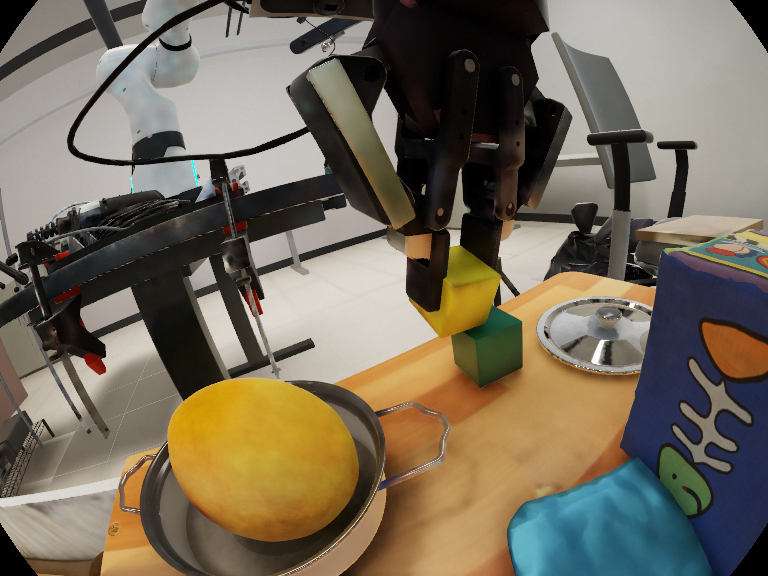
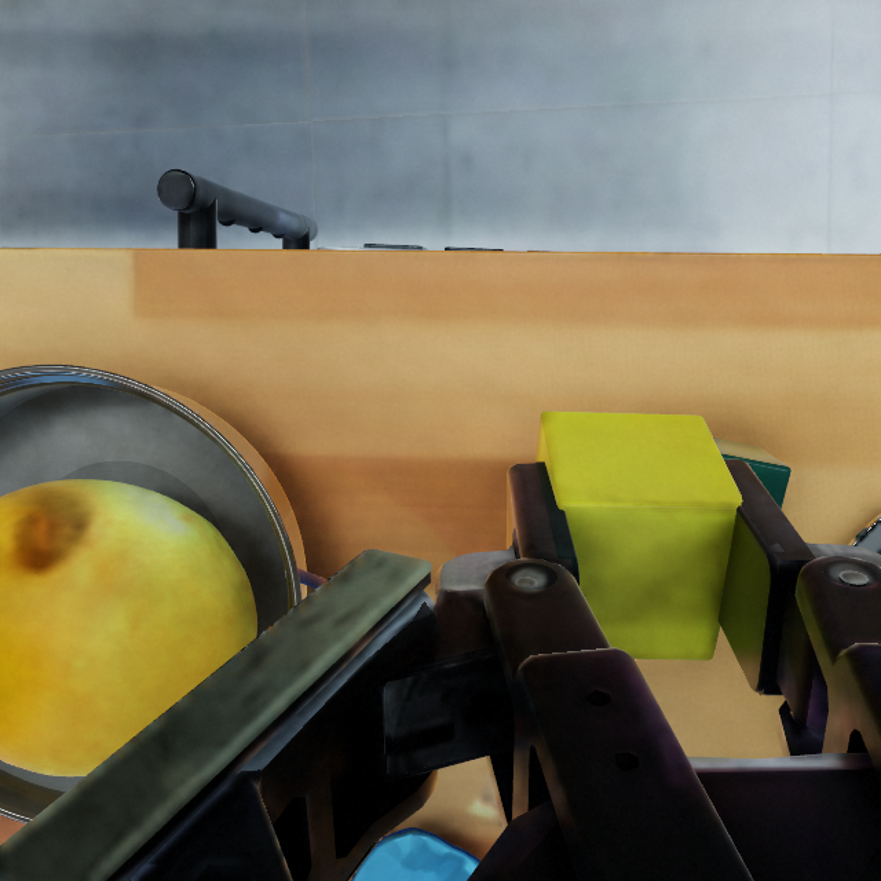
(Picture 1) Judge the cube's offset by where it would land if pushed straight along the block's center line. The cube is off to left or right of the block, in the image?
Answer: Left
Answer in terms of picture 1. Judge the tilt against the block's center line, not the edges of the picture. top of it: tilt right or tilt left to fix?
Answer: left
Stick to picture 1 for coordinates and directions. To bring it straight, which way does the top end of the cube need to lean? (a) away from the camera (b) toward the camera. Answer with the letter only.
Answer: a
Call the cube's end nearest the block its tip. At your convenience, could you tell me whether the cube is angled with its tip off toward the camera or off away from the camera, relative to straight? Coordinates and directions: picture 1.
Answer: Away
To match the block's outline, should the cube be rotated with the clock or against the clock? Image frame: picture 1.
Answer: with
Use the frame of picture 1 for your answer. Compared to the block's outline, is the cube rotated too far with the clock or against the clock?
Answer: against
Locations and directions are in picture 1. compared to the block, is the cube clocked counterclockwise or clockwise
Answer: counterclockwise
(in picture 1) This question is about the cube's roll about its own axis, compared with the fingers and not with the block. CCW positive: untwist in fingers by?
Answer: +3°
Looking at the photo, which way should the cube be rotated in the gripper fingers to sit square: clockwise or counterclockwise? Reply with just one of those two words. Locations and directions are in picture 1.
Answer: counterclockwise
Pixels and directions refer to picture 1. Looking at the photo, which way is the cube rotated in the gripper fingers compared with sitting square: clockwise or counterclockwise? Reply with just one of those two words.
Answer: clockwise
